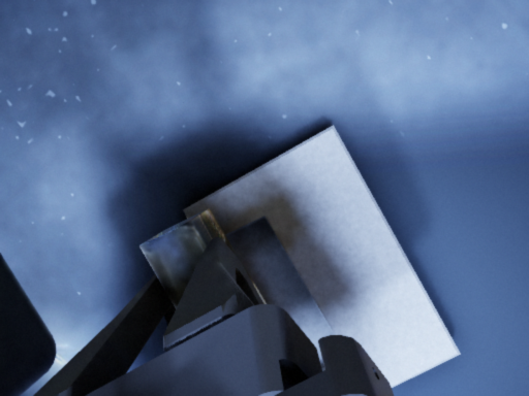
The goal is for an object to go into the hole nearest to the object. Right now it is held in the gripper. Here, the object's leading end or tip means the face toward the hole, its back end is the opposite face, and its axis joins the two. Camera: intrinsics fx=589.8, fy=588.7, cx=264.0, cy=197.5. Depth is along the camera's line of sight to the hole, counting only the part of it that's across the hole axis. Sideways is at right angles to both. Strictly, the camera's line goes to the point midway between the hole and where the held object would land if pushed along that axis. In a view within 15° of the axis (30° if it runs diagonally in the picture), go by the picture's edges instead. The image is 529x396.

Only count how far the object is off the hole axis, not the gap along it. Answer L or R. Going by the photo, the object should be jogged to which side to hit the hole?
R
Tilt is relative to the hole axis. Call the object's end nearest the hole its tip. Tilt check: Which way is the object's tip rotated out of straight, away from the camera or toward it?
The tip is rotated 3° toward the camera.
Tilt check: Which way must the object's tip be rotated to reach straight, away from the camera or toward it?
The tip must be rotated 3° away from the camera.
